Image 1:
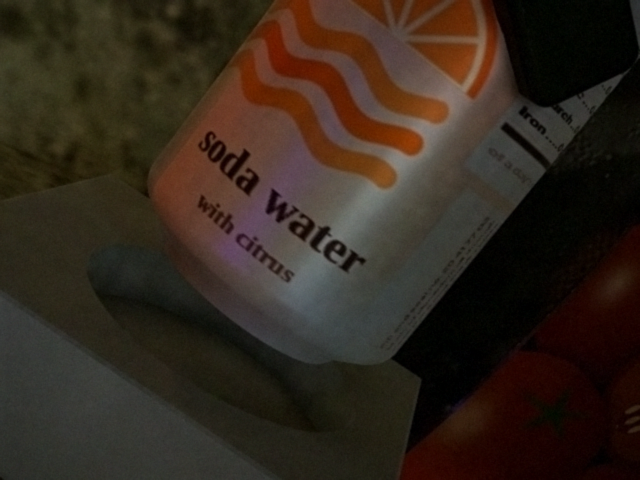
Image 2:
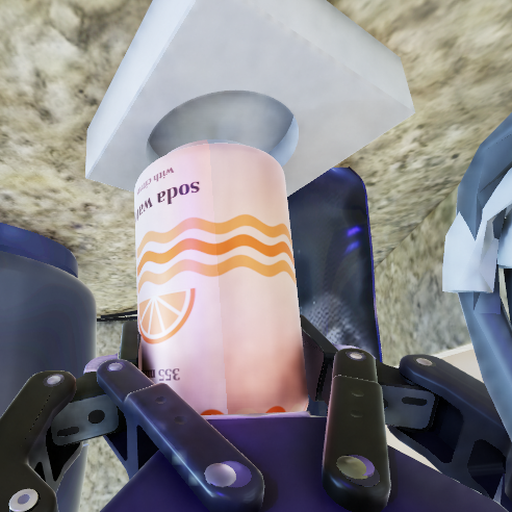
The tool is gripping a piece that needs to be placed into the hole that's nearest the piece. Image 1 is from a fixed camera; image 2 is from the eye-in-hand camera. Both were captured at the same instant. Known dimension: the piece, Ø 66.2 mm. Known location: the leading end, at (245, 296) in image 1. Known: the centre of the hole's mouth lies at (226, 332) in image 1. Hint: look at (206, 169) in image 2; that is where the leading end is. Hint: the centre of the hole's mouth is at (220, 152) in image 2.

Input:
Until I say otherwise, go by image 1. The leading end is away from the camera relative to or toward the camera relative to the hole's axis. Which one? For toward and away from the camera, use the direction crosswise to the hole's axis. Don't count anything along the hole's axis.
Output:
Toward
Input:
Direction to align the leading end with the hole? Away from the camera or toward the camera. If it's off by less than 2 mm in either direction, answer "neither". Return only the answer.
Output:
Away
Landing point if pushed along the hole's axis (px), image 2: (204, 146)
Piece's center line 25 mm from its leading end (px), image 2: (209, 221)
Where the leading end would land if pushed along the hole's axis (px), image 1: (216, 342)
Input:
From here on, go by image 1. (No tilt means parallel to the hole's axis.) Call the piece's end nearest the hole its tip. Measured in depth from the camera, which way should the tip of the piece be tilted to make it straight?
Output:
Away from the camera
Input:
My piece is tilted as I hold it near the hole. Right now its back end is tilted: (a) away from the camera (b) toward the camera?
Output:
a
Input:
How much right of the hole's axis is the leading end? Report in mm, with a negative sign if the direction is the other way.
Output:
-0.7
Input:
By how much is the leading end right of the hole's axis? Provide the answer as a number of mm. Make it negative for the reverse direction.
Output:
-0.7
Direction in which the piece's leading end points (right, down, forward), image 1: [-0.61, 0.78, 0.15]
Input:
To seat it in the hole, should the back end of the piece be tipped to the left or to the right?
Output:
left
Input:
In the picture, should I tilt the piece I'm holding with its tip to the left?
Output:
No
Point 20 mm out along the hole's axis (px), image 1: (271, 261)
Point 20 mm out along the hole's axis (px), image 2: (223, 188)
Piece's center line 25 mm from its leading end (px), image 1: (315, 207)
